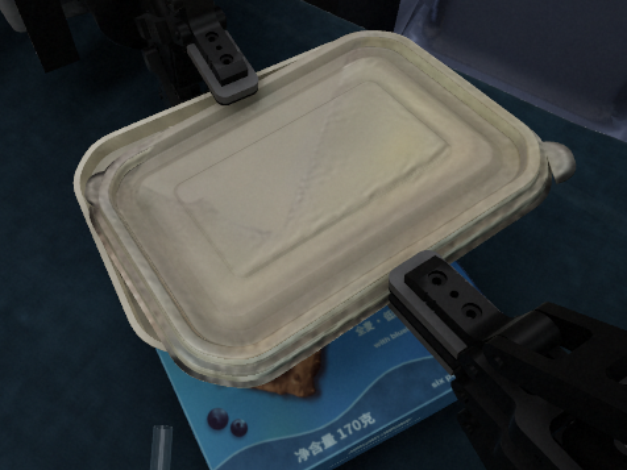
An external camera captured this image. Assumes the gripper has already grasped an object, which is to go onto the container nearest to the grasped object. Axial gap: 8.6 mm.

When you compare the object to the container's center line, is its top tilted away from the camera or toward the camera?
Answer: away
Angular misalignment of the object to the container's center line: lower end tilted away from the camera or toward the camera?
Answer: toward
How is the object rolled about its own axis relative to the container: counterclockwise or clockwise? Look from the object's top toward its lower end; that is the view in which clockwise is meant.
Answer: counterclockwise
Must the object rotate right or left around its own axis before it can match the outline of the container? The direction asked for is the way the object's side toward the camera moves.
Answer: left
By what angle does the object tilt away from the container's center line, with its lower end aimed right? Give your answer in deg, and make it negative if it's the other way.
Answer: 4
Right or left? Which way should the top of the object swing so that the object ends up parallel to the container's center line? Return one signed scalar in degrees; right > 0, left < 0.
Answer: 4
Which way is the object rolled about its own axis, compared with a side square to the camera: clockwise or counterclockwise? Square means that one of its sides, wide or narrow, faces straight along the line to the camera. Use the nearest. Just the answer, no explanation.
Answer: counterclockwise
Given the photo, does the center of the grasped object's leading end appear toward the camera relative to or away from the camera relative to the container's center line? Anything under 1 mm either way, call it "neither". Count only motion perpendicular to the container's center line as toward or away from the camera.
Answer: toward
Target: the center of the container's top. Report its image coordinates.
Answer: (278, 175)
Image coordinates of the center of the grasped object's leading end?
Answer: (311, 182)
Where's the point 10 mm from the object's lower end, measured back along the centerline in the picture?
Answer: (311, 168)
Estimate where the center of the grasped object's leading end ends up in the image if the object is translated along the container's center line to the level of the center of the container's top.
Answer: (310, 192)
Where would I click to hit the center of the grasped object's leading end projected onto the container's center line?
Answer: (278, 164)
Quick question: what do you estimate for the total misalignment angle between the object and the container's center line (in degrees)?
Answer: 6
